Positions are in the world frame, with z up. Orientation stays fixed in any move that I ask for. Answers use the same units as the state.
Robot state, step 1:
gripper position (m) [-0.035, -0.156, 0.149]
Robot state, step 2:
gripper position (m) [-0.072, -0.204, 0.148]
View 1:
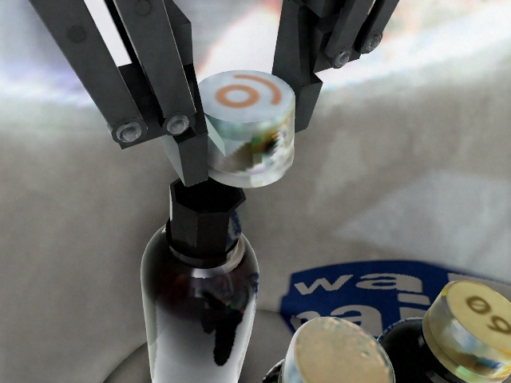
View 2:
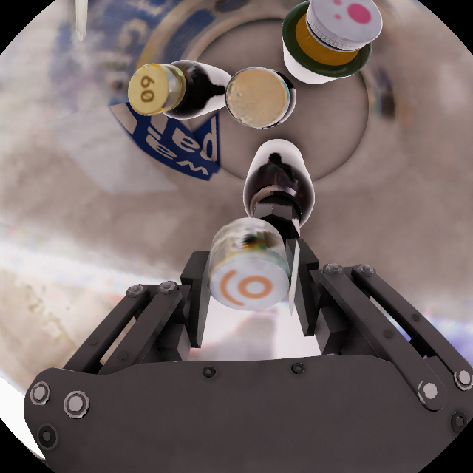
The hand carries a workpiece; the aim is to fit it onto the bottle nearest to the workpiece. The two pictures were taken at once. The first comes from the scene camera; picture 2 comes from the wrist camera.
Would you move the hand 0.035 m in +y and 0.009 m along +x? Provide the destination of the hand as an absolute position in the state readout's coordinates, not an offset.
[-0.063, -0.169, 0.148]

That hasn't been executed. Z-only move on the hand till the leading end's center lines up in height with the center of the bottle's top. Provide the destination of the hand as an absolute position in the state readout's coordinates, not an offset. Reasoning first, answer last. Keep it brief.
Now at [-0.072, -0.204, 0.148]
Move by [0.000, 0.000, -0.016]
x: -0.072 + 0.000 = -0.072
y: -0.204 + 0.000 = -0.204
z: 0.148 - 0.016 = 0.132
Answer: [-0.072, -0.204, 0.132]

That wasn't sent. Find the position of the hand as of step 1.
[-0.035, -0.156, 0.149]
